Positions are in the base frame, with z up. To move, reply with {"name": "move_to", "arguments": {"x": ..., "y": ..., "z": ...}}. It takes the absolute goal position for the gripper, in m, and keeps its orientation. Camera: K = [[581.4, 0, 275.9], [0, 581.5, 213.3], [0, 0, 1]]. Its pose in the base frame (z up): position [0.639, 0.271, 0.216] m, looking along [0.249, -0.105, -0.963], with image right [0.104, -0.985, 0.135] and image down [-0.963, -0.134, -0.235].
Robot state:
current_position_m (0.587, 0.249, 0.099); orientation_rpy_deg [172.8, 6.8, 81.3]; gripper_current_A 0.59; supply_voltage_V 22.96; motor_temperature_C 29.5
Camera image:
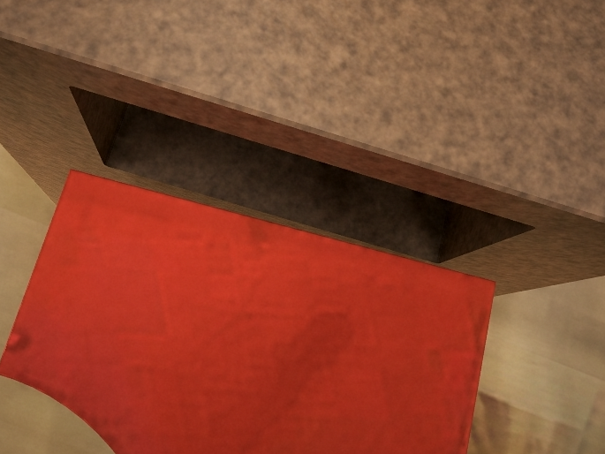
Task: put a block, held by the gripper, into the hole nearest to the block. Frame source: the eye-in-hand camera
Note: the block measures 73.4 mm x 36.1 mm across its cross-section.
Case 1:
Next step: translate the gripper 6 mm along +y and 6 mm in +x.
{"name": "move_to", "arguments": {"x": 0.593, "y": 0.255, "z": 0.099}}
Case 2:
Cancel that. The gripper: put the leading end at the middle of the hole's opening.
{"name": "move_to", "arguments": {"x": 0.595, "y": 0.249, "z": 0.107}}
